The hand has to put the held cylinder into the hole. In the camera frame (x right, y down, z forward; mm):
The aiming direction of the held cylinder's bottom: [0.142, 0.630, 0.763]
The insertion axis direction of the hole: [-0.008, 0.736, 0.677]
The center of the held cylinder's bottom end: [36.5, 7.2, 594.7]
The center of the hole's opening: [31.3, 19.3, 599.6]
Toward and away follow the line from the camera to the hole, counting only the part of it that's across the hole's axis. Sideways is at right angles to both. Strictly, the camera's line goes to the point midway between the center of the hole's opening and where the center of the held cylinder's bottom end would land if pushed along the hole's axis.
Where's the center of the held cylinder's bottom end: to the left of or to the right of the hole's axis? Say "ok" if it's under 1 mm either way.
Right
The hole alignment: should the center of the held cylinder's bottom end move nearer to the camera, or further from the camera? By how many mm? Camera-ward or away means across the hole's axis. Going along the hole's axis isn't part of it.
Nearer, 5.0 mm
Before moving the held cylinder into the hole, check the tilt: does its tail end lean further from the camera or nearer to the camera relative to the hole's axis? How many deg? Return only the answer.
Nearer, 9 degrees
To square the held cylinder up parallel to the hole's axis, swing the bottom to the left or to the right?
Left
